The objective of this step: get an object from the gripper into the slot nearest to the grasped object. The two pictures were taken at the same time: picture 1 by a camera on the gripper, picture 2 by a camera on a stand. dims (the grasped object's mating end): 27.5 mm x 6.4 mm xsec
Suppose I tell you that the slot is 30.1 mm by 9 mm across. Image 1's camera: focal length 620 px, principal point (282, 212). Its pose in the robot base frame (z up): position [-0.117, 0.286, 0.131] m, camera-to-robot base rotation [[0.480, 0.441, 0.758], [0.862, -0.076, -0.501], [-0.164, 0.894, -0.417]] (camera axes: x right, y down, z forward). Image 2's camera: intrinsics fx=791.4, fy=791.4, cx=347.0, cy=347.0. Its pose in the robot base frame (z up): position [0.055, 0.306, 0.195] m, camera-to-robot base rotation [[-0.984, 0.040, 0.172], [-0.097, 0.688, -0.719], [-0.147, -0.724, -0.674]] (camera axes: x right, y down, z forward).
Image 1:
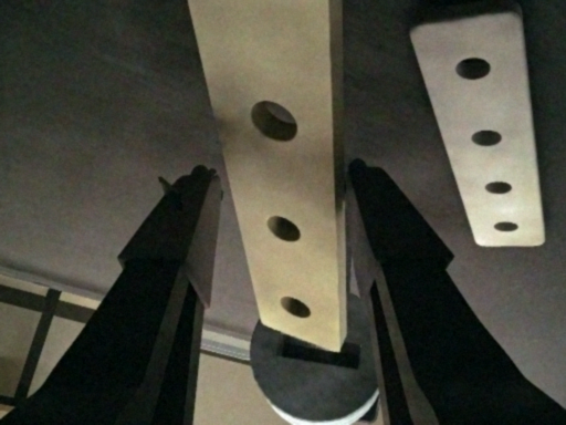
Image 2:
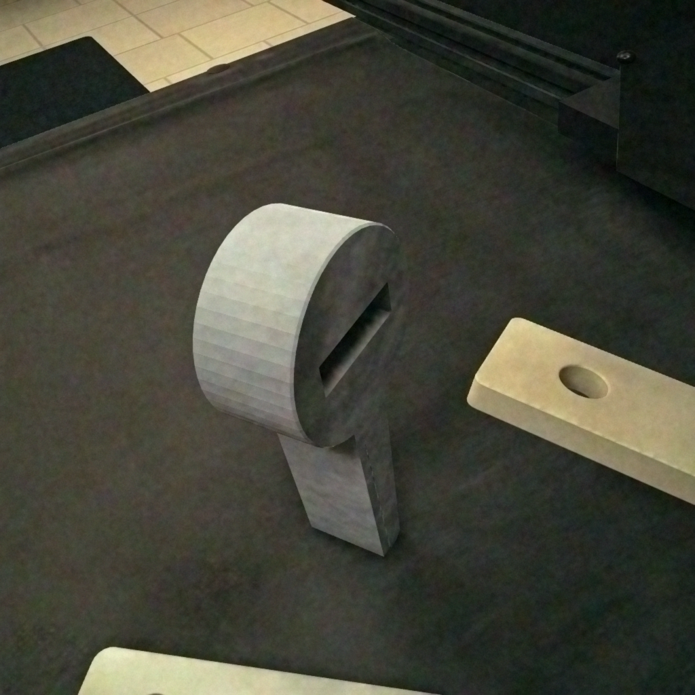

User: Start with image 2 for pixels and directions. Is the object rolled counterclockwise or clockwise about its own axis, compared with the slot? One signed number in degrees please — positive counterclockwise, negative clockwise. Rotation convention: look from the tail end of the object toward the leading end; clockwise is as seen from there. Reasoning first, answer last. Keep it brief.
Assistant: Across its leading end, its midline runs from (483, 368) to (492, 344)
Matched to the slot, that would run from (484, 366) to (491, 346)
So it's rolled about 13° clockwise
Final answer: -13

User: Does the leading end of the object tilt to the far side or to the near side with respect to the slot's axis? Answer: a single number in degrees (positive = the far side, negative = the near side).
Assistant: -12

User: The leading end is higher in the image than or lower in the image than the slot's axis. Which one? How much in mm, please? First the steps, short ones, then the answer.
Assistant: Leading end at (488, 356), slot at (357, 337)
Gap along the axis ≈ 29.0 mm
Pushed straight in, it lands at (364, 323)
Its miss has a component of 15.5 px toward the top of the picture
Scale that way ≈ 4.56 px/mm
Offset = 15.5 / 4.56 = 3.4 mm
Final answer: 3.4 mm higher

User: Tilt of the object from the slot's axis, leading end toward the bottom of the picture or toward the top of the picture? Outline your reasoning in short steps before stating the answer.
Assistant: Leading end at (488, 356)
30 mm back along its center line: (632, 417)
If it were straight, that would be at (639, 397)
The difference has a component of 21.6 px toward the bottom of the picture
At about 5.26 px/mm, that's 21.6 / 5.26 = 4.1 mm
Its tail end leans asin(4.1 / 30) = 8° that way, so its leading end points toward the top of the picture
Final answer: Up

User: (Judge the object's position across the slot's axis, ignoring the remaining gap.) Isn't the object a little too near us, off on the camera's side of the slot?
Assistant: No

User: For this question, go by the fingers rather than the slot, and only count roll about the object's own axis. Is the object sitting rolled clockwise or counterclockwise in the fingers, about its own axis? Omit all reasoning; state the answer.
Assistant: Clockwise
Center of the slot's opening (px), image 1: (318, 350)
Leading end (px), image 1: (304, 331)
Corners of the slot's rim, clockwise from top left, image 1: (280, 331), (361, 344), (358, 369), (275, 355)
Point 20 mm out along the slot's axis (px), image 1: (316, 336)
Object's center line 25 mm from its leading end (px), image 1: (299, 288)
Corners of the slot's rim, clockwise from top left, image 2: (387, 281), (391, 311), (325, 398), (318, 367)
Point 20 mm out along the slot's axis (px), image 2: (441, 361)
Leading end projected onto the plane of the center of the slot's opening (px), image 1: (308, 352)

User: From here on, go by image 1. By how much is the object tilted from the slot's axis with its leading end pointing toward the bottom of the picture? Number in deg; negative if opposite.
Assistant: 15

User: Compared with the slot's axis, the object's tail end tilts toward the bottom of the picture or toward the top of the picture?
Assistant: Up
